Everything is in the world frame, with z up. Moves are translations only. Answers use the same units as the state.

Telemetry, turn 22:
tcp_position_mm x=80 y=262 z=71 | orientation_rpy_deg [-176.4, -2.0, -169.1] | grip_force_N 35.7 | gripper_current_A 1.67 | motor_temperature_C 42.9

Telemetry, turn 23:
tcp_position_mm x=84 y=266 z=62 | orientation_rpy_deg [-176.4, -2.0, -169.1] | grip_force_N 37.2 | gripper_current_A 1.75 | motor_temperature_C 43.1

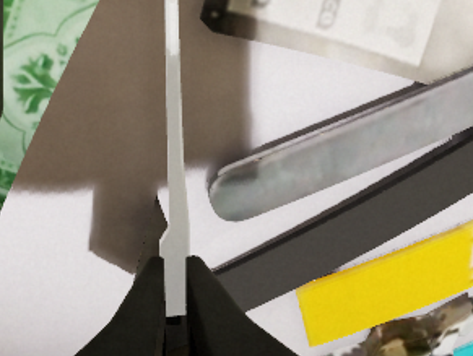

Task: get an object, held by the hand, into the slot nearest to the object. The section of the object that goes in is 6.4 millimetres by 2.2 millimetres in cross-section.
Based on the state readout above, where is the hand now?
x=84 y=266 z=62

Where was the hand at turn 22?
x=80 y=262 z=71
